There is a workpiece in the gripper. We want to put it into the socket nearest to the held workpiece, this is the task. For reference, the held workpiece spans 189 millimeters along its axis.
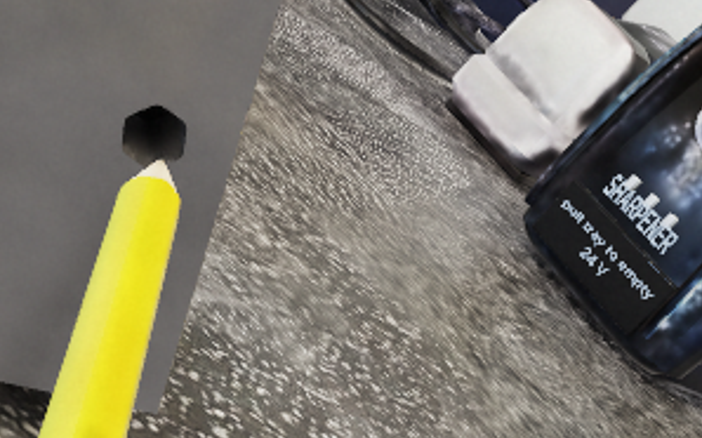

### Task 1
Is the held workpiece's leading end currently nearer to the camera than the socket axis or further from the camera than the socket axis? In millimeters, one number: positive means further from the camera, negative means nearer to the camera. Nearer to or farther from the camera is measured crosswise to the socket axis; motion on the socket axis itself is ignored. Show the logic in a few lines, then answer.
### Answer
Leading end at (161, 159), socket at (154, 137)
Gap along the axis ≈ 10.8 mm
Pushed straight in, it lands at (159, 125)
Its miss has a component of 12.3 px nearer to the camera
Scale that way ≈ 7.62 px/mm
Offset = 12.3 / 7.62 = 1.6 mm
Final answer: -1.6

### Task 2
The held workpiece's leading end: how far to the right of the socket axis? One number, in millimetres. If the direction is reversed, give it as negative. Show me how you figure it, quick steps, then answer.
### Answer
Leading end at (161, 159), socket at (154, 137)
Gap along the axis ≈ 10.8 mm
Pushed straight in, it lands at (159, 125)
Its miss has a component of 6.2 px to the right
Scale that way ≈ 8.07 px/mm
Offset = 6.2 / 8.07 = 0.8 mm
Final answer: 0.8

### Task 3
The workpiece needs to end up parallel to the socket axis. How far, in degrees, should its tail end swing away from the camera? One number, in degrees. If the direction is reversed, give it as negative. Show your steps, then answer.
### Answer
Leading end at (161, 159)
50 mm back along its center line: (106, 356)
If it were straight, that would be at (175, 372)
The difference has a component of 17.8 px nearer to the camera
At about 9.45 px/mm, that's 17.8 / 9.45 = 1.9 mm
Its tail end leans asin(1.9 / 50) = 2° that way, so its leading end points further from the camera
Final answer: 2
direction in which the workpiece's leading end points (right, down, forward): [0.08, -0.51, 0.86]
